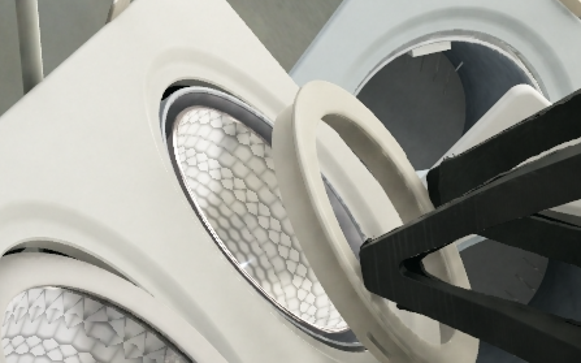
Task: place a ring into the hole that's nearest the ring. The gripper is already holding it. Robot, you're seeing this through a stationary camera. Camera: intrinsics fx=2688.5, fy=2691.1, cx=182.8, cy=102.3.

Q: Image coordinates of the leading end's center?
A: [358, 242]
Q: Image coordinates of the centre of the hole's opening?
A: [282, 205]
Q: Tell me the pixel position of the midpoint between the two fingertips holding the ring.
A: [404, 227]
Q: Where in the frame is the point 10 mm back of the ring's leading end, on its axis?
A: [390, 225]
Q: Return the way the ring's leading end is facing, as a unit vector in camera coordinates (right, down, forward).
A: [-0.81, 0.46, 0.37]
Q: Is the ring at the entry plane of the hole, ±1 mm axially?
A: No
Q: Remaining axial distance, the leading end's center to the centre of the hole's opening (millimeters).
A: 12.7 mm
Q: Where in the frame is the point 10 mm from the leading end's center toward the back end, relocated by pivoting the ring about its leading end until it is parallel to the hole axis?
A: [387, 221]
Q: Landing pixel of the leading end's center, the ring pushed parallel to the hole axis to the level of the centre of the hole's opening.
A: [322, 270]
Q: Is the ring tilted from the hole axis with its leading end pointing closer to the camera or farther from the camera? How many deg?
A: 1.4 deg closer
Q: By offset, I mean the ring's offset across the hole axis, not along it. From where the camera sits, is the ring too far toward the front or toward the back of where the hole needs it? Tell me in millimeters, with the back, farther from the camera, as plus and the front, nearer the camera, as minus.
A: -4.9 mm
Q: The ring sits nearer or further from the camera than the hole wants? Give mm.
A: Nearer, 4.9 mm.
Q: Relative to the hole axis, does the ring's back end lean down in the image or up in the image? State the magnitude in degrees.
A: 8.4 deg down
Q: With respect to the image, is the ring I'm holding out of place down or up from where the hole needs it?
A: down
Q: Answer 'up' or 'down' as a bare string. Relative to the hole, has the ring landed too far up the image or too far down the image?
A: down
